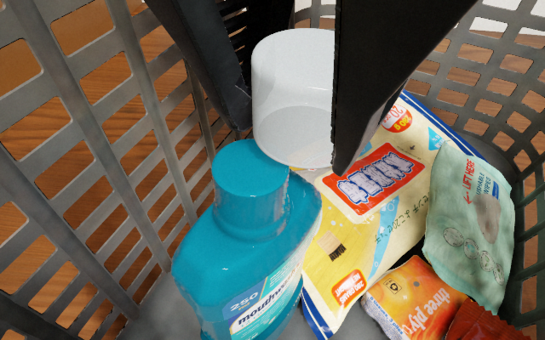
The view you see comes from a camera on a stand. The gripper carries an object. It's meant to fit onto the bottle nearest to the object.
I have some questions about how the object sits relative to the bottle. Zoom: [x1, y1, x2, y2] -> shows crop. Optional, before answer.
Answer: [120, 0, 420, 300]
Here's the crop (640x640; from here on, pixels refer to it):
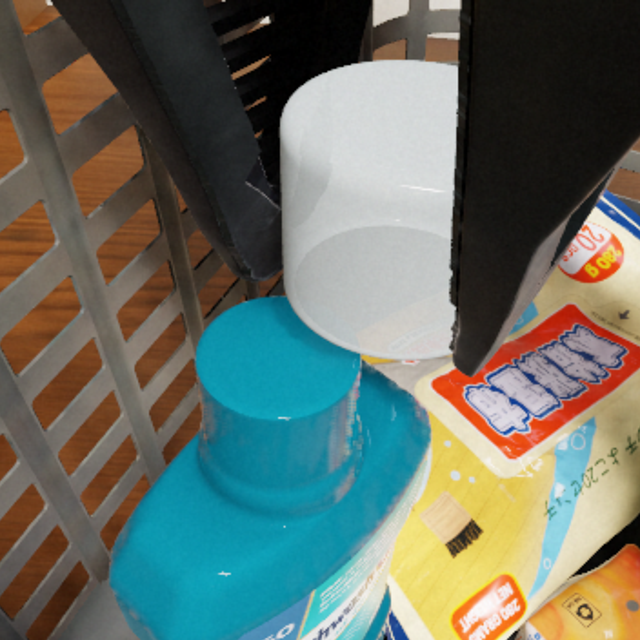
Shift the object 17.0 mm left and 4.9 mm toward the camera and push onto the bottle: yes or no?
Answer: No. Swing the object's tail end 4.1 degrees toward the camera, pivoting on its lower end. Then make that move, and slide it straight on.
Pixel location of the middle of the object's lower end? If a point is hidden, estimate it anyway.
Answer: (395, 283)
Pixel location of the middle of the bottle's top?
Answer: (278, 349)
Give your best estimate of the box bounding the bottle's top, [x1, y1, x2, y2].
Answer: [194, 291, 361, 415]
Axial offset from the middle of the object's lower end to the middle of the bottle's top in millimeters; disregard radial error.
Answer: 10.6 mm
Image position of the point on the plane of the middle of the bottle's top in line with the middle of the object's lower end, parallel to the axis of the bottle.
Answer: (388, 332)
